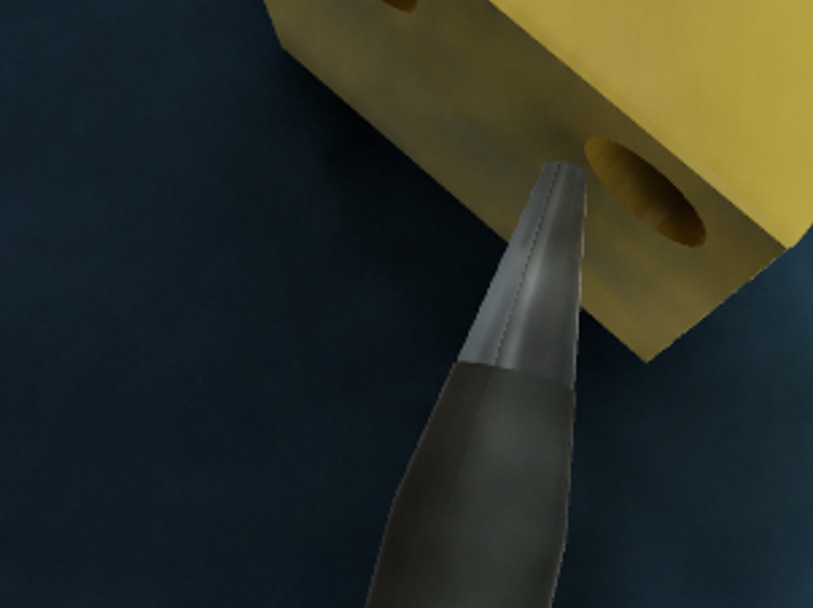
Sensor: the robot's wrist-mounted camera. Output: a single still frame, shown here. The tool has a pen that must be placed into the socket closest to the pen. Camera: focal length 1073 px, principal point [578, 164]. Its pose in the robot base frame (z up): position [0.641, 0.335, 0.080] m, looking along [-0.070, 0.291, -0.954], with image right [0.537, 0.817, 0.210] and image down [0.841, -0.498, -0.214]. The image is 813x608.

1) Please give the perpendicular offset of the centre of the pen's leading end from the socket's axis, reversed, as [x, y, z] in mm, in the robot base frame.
[4.3, 1.2, 1.0]
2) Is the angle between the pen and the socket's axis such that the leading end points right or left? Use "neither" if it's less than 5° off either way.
left
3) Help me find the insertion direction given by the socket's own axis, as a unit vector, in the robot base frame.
[-0.27, 0.96, 0.00]
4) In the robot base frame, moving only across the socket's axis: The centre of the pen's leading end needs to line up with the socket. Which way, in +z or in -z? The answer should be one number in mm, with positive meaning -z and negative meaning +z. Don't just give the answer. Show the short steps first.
Move right ≈ 4.5 mm, along [0.96, 0.27, 0.04]
Move away from the camera ≈ -0.8 mm, along [0.04, 0.01, -1.00]
z: 4.5 × 0.04 + -0.8 × -1.0 = 1.0 mm
Answer: -1.0
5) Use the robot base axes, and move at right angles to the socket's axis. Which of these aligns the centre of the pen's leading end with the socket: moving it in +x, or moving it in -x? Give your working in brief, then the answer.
Move right ≈ 4.5 mm, along [0.96, 0.27, 0.04]
Move away from the camera ≈ -0.8 mm, along [0.04, 0.01, -1.00]
x: 4.5 × 0.96 + -0.8 × 0.04 = 4.3 mm
Answer: +x
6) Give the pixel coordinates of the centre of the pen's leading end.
[565, 170]
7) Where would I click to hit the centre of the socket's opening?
[644, 193]
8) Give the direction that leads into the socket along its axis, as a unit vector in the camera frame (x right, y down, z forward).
[0.64, -0.70, 0.30]
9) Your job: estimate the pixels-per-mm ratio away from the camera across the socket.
5.2
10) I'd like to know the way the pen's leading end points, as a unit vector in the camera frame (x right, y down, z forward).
[0.22, -0.92, 0.32]
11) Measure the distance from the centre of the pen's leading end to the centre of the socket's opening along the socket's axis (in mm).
2.0 mm
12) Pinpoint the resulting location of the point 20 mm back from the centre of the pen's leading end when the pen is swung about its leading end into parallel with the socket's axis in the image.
[333, 422]
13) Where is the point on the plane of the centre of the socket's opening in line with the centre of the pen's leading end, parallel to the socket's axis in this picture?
[586, 147]
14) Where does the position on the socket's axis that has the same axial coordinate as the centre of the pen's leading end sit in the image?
[623, 216]
